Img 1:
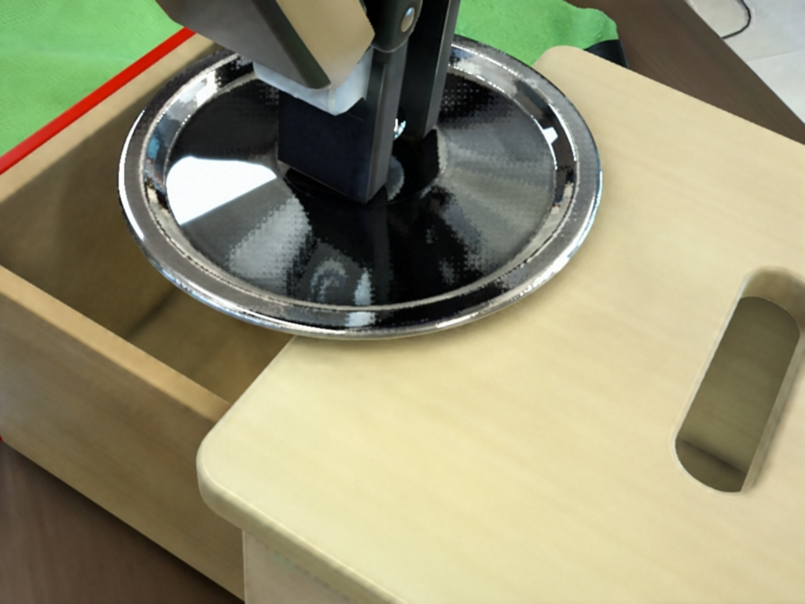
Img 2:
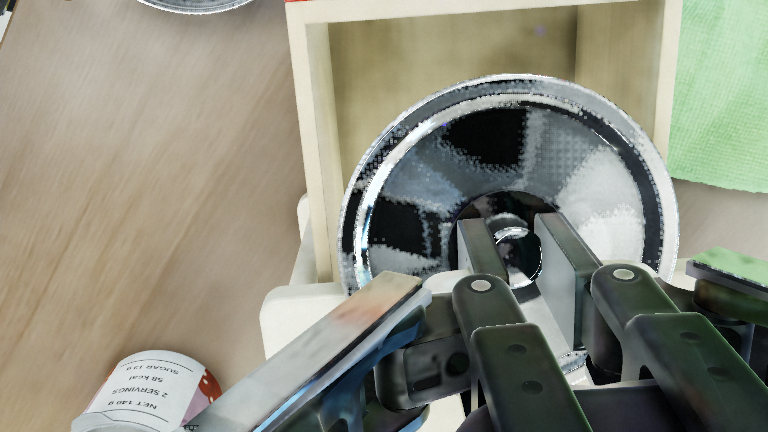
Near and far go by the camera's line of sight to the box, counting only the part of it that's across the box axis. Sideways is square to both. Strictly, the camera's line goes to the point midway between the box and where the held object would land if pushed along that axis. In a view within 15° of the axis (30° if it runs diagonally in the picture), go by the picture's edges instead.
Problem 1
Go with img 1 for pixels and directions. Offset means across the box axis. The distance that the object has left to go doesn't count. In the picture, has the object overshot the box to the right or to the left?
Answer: It has overshot to the right.
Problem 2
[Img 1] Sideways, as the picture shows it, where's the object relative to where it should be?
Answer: Too far right
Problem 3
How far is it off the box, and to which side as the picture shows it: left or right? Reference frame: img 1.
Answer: 9 mm to the right
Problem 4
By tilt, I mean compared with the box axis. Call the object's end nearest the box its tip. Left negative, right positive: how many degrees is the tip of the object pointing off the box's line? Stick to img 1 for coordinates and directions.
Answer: 6°
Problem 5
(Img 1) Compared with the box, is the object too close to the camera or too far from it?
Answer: Too close
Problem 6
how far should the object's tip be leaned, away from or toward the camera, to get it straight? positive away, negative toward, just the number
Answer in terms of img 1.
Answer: +3°
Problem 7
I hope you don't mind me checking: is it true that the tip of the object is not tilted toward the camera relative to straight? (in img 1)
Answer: No
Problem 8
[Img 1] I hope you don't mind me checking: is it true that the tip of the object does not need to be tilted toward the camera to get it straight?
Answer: Yes
